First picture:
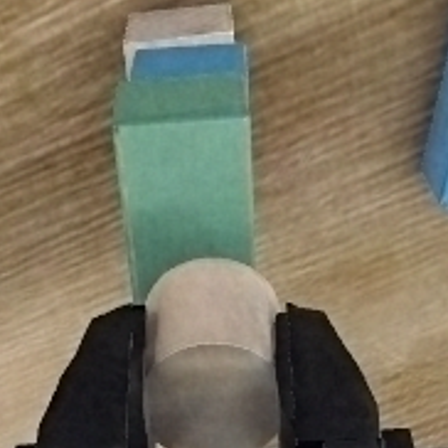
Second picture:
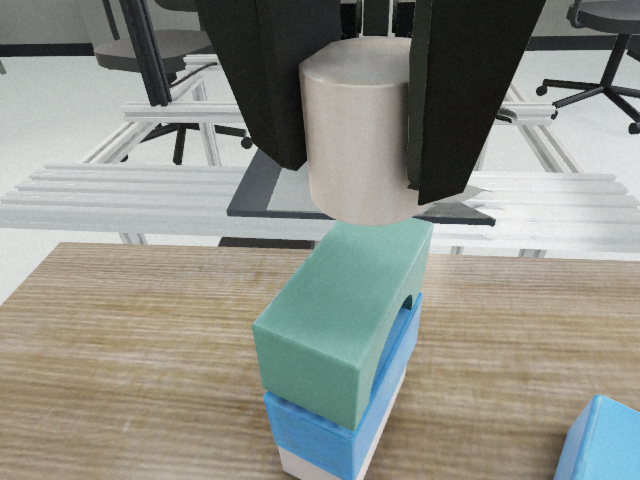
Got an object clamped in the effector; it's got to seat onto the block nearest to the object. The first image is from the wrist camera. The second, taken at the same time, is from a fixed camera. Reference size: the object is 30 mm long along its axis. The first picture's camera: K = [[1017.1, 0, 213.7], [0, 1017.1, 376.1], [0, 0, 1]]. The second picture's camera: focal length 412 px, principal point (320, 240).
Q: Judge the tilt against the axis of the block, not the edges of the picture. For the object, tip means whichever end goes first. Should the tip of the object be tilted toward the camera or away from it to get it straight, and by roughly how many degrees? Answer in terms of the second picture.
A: Toward the camera, 2°

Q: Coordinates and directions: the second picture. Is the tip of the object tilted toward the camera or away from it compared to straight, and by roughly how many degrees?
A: Away from the camera, 2°

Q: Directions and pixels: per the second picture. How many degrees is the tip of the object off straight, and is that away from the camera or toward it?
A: 2°, away from the camera

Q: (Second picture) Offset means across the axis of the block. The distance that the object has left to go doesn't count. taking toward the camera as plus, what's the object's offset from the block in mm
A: +3 mm

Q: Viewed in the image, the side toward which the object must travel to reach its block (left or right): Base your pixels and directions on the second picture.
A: Left

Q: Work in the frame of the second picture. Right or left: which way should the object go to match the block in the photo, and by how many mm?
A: Left, 4 mm

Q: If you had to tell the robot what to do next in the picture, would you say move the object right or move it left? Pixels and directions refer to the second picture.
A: I'd say move it left.
